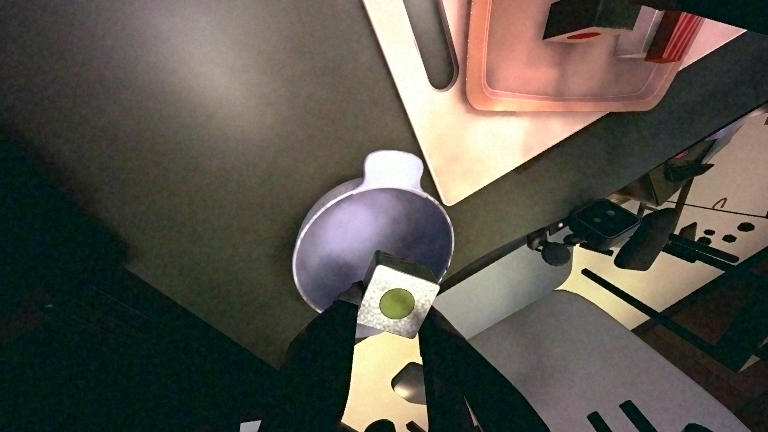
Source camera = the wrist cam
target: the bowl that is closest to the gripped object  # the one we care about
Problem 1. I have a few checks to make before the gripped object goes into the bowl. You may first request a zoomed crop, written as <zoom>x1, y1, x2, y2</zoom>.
<zoom>260, 70, 570, 380</zoom>
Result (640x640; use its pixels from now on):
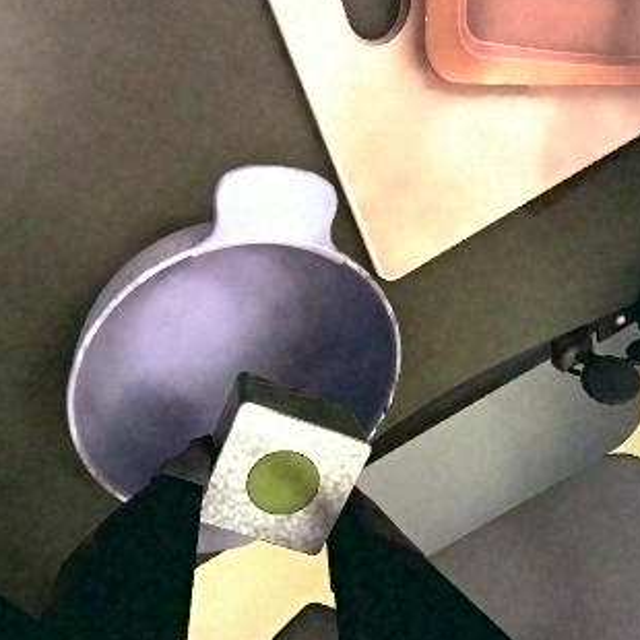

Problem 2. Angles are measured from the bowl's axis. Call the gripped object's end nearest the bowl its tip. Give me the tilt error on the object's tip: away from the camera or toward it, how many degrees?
Away from the camera, 15.0°

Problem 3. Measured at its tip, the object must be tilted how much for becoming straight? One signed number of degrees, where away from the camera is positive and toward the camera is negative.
-15.0°

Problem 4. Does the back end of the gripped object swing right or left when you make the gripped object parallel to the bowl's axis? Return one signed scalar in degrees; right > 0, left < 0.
6.7

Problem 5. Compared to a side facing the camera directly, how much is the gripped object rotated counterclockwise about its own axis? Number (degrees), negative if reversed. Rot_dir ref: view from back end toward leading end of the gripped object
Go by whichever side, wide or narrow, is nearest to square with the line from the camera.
-33.5

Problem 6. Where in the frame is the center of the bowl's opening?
[248, 399]

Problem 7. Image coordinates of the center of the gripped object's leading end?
[273, 440]

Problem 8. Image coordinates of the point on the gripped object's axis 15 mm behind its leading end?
[279, 469]

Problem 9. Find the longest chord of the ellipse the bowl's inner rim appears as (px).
335

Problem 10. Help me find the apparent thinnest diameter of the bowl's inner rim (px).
260

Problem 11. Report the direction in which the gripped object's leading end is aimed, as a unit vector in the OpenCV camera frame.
[-0.08, -0.25, 0.97]

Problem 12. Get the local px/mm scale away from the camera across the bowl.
2.2

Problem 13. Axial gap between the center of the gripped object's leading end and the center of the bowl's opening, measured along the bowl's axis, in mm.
24 mm

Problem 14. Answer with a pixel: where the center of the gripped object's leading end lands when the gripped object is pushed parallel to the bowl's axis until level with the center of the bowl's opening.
[252, 393]

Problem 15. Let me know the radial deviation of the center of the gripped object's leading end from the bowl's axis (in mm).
3
